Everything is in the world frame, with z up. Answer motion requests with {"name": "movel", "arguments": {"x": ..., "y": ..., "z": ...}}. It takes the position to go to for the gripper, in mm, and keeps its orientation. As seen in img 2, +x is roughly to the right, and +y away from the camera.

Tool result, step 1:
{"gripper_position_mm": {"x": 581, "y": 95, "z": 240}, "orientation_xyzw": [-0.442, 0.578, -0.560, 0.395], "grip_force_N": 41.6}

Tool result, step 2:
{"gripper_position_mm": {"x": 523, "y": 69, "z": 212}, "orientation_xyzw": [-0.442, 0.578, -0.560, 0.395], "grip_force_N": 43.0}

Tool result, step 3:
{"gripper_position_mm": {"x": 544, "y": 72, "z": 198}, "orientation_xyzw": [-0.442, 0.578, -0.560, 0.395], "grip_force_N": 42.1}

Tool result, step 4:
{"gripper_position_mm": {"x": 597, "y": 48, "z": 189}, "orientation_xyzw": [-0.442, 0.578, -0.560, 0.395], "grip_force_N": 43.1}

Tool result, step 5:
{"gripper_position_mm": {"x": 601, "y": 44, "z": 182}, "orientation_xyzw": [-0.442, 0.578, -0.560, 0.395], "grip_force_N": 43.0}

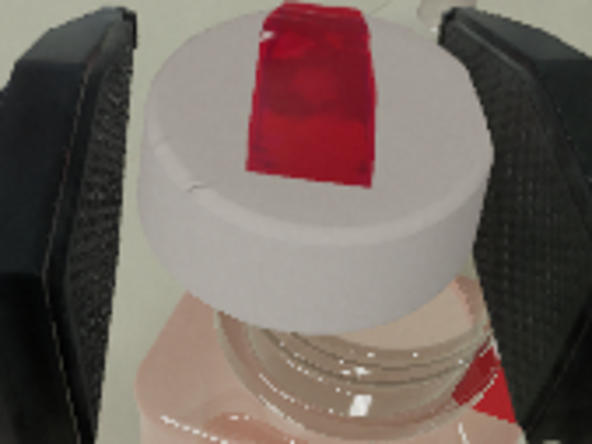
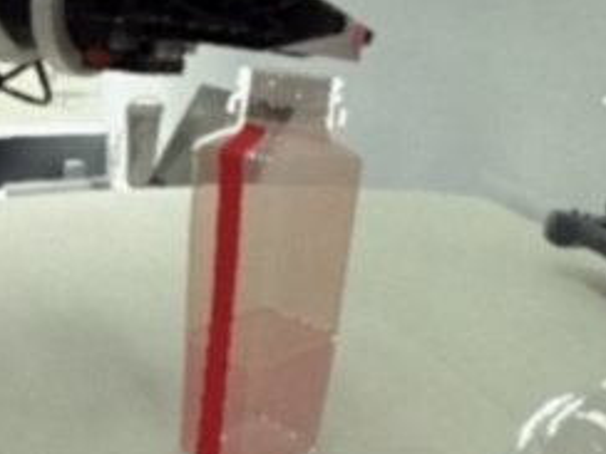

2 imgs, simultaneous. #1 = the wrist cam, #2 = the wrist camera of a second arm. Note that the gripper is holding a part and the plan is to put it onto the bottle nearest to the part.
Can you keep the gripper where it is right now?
{"name": "movel", "arguments": {"x": 601, "y": 44, "z": 182}}
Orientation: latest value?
[-0.442, 0.578, -0.560, 0.395]
